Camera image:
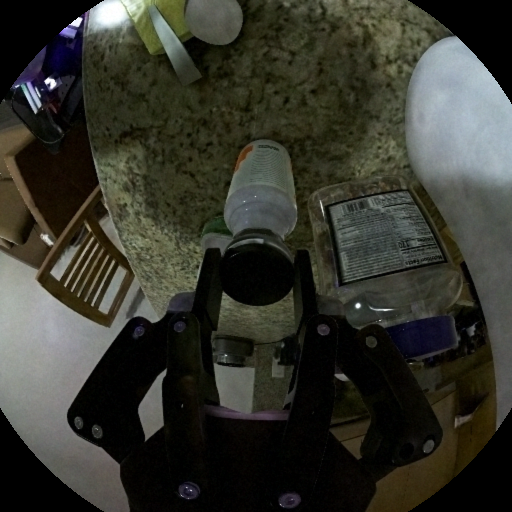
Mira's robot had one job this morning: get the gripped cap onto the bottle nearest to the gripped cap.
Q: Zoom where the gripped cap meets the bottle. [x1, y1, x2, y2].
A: [220, 210, 320, 310]
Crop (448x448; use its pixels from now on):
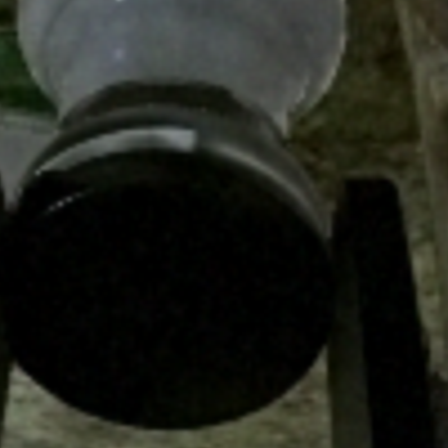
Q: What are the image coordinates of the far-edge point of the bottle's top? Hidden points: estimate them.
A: (165, 224)
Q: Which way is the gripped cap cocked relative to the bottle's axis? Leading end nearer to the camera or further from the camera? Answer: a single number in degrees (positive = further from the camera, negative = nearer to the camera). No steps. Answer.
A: 20
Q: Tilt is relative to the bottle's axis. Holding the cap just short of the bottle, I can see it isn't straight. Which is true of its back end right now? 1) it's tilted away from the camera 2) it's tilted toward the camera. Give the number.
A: 2
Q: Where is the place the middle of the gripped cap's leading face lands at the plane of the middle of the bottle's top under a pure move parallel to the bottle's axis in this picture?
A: (173, 156)
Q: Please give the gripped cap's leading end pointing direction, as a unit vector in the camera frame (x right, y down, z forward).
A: [0.06, -0.56, 0.82]
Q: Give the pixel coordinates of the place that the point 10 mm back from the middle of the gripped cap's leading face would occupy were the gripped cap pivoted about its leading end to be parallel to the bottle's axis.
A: (161, 314)
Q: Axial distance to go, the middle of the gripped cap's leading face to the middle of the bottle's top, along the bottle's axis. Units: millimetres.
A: 14 mm
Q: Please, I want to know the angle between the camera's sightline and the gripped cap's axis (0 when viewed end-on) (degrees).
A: 37
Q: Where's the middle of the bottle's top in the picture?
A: (170, 158)
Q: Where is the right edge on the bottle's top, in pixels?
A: (288, 167)
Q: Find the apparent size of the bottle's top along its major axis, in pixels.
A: 236
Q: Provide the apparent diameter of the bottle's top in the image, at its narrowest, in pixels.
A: 146
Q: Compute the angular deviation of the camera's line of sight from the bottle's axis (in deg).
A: 52
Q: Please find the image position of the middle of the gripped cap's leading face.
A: (166, 244)
